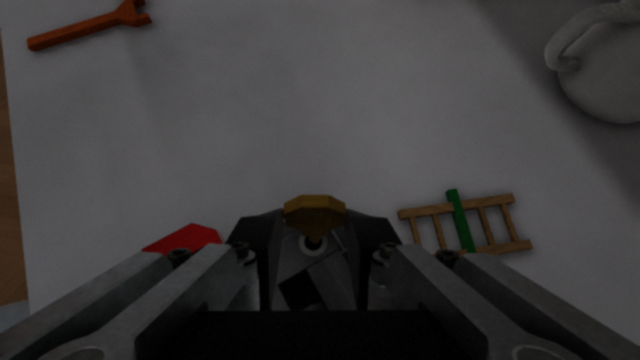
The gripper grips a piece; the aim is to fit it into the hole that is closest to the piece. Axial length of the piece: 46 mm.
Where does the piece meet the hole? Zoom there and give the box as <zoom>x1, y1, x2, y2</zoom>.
<zoom>280, 190, 380, 290</zoom>
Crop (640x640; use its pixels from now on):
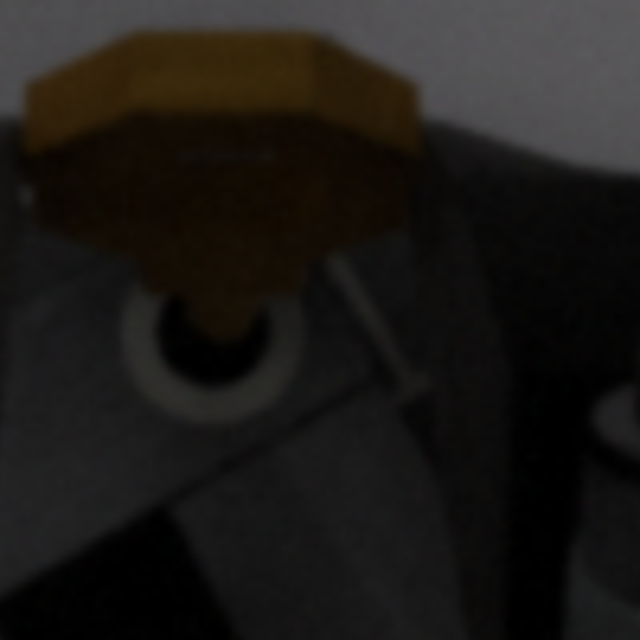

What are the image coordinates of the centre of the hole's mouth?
(213, 330)

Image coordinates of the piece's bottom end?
(222, 322)

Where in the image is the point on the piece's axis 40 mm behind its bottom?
(222, 108)

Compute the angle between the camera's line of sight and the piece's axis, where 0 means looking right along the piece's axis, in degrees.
19.8°

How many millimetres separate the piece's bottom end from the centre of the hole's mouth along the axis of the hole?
Can't tell exactly from nearly end-on: probably 0 to 14 mm. A look from the side would help.

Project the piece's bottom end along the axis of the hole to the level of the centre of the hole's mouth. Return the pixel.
(223, 325)

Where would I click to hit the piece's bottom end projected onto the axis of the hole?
(212, 327)

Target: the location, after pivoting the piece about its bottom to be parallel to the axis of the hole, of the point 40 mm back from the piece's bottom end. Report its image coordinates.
(210, 208)

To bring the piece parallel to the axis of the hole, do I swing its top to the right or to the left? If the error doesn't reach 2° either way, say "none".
none

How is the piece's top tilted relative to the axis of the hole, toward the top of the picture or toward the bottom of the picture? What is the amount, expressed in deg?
Up, 9.6°

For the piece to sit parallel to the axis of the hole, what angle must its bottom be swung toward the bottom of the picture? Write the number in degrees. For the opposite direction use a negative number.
-9.6
